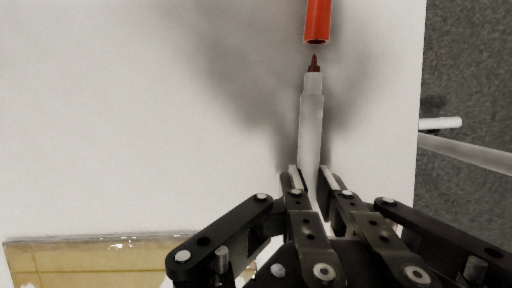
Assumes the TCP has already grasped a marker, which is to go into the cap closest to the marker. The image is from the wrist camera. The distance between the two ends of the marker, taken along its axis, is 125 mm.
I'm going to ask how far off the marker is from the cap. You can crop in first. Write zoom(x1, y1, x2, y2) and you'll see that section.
zoom(270, 0, 370, 100)
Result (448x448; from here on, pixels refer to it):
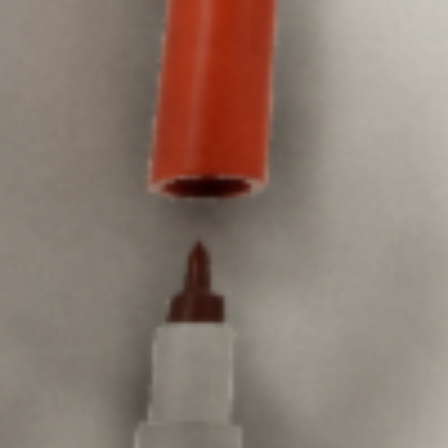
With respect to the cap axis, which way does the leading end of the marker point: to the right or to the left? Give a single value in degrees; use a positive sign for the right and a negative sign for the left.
-1
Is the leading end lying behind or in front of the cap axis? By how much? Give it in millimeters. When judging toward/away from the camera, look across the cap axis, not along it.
Can't tell exactly from this view: somewhere between 6 mm in front and 6 mm behind. A closer look or another angle would help.
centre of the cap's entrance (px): (206, 187)
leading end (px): (199, 240)
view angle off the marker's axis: 79°
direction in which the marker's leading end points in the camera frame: [0.02, -0.99, -0.17]
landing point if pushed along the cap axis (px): (204, 187)
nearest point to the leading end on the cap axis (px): (201, 240)
